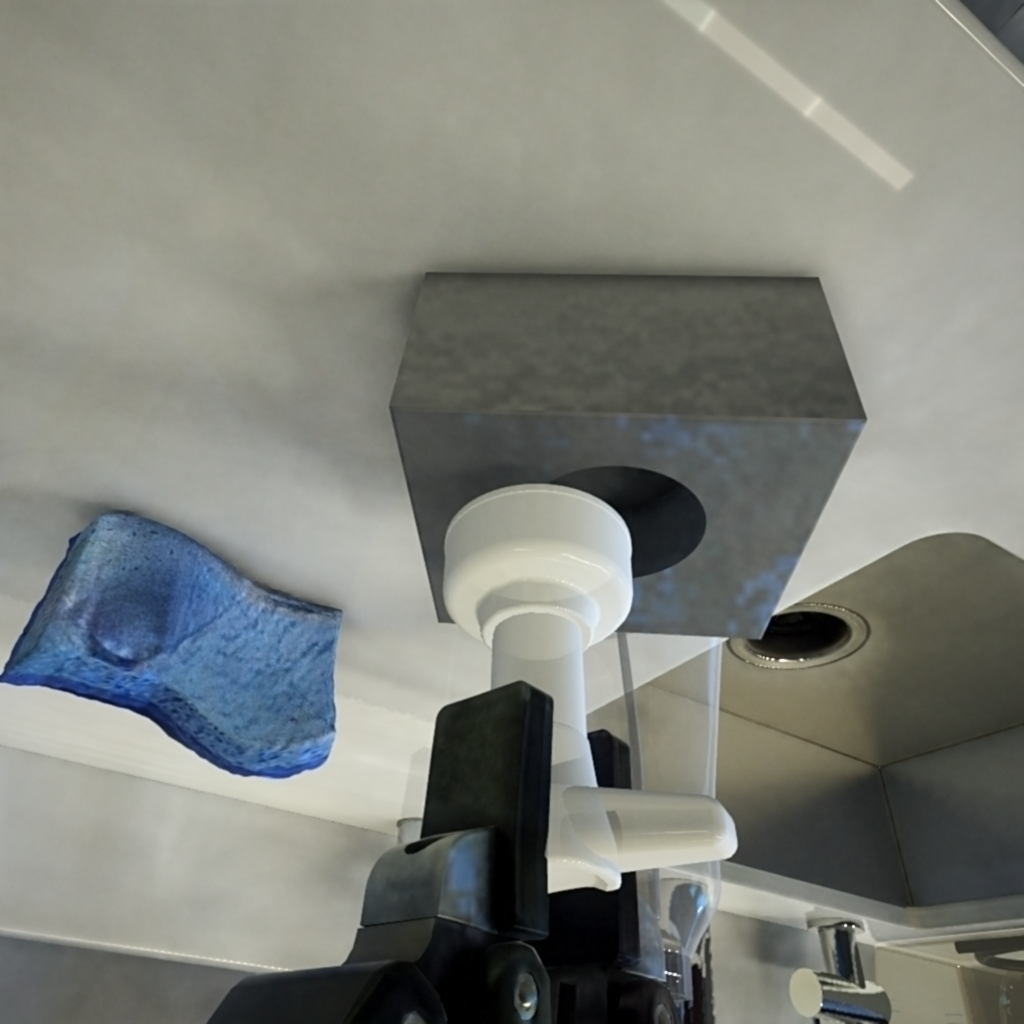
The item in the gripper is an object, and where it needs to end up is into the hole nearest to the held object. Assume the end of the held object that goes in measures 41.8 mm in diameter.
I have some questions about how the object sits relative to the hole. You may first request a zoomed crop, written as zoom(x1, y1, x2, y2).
zoom(230, 270, 730, 770)
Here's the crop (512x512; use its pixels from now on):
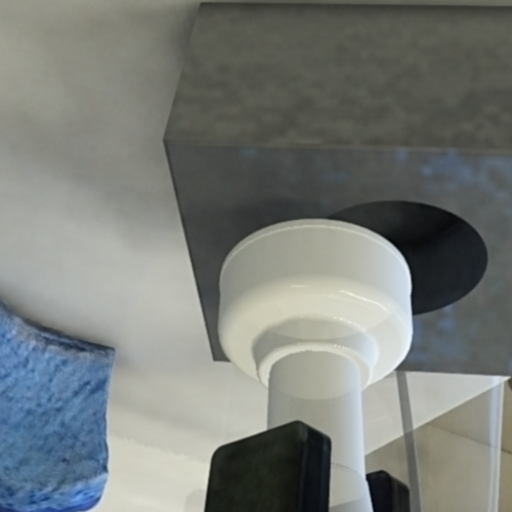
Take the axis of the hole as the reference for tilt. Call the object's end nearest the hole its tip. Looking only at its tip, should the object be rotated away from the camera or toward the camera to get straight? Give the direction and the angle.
Toward the camera, 3.1°
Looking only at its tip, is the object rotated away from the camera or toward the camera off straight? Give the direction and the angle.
Away from the camera, 3.1°
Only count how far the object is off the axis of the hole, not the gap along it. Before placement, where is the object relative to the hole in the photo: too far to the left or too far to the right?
It's too far to the left.
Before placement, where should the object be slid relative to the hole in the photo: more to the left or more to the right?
It should be slid more to the right.
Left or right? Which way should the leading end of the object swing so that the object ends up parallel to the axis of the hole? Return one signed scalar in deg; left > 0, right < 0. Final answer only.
-2.8
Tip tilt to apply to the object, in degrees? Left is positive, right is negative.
-2.8°
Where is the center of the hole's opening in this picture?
[390, 264]
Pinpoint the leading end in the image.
[314, 284]
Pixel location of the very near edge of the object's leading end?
[312, 218]
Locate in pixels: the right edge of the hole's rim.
[486, 267]
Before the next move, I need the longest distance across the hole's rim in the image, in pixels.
191 px
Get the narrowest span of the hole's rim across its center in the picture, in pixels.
116 px
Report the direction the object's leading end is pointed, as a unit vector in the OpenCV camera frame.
[0.03, -0.74, 0.67]
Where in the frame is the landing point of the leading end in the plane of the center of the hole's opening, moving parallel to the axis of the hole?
[316, 260]
